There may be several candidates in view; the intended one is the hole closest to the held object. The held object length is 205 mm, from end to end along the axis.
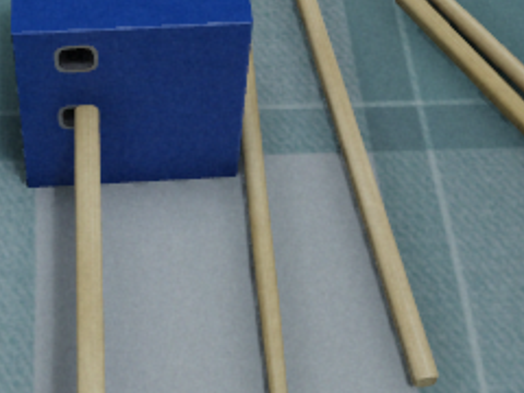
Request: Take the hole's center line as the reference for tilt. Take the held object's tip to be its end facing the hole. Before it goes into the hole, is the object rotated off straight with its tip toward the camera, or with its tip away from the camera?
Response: It's rotated with its tip away from the camera.
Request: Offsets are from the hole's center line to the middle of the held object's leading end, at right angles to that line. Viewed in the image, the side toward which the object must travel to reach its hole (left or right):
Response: Left
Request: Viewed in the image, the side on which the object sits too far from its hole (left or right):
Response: Right
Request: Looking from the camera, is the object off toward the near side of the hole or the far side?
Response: Near side
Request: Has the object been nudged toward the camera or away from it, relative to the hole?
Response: Toward it
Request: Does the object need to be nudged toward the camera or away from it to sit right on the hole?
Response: Away from it
